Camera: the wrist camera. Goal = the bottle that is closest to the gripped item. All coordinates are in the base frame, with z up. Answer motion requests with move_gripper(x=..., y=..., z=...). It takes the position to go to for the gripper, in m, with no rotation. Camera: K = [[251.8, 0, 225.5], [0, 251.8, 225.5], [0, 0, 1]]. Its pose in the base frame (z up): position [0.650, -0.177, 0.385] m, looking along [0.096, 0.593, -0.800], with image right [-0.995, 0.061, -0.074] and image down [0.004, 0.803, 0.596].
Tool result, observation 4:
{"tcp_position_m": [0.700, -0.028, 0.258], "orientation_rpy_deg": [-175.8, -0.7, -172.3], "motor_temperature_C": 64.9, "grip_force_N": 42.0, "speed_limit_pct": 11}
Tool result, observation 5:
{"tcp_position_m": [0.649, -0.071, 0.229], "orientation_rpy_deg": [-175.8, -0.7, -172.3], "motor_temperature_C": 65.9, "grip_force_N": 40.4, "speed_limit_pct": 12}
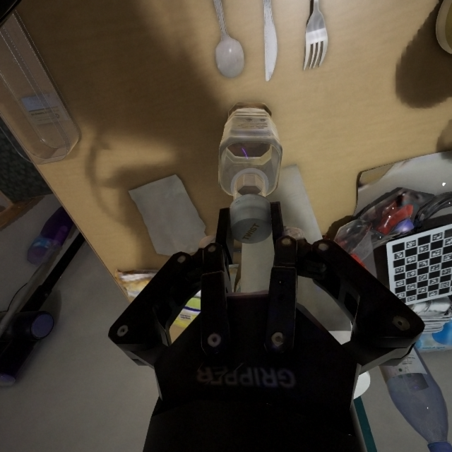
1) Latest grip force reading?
40.4 N
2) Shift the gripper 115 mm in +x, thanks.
move_gripper(x=0.764, y=-0.071, z=0.229)
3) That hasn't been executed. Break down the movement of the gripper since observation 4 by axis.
[-0.051, -0.043, -0.029]
